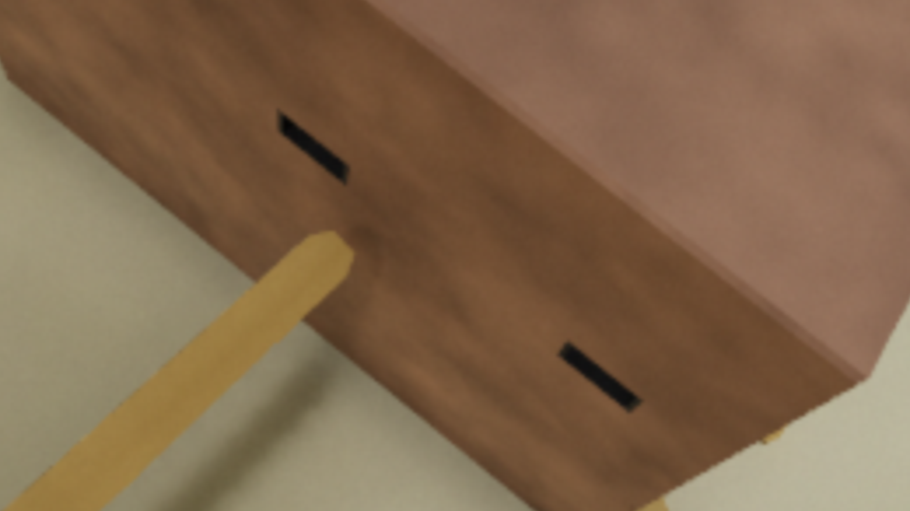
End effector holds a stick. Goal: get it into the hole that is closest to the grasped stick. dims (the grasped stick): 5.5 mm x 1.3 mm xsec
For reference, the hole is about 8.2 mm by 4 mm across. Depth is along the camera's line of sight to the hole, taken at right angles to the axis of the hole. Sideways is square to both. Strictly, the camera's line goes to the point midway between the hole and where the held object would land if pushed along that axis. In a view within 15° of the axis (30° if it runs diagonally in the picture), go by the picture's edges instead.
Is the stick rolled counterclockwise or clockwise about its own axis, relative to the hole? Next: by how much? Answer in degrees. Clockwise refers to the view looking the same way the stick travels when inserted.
Unclear from this view: probably between 38 deg clockwise and 7 deg clockwise. A closer look or another angle would help.
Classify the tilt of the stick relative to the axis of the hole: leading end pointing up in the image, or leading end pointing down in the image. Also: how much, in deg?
1 deg down
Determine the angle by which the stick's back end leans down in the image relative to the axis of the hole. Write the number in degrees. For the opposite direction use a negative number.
-1
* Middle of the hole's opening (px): (312, 148)
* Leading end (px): (342, 242)
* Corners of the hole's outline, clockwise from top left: (282, 114), (343, 163), (342, 181), (283, 133)
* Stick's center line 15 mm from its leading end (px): (224, 351)
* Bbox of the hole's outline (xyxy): [282, 114, 343, 181]
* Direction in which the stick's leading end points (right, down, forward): [0.56, -0.62, 0.55]
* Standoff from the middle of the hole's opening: 5 mm
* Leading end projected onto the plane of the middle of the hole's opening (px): (376, 209)
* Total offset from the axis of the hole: 9 mm
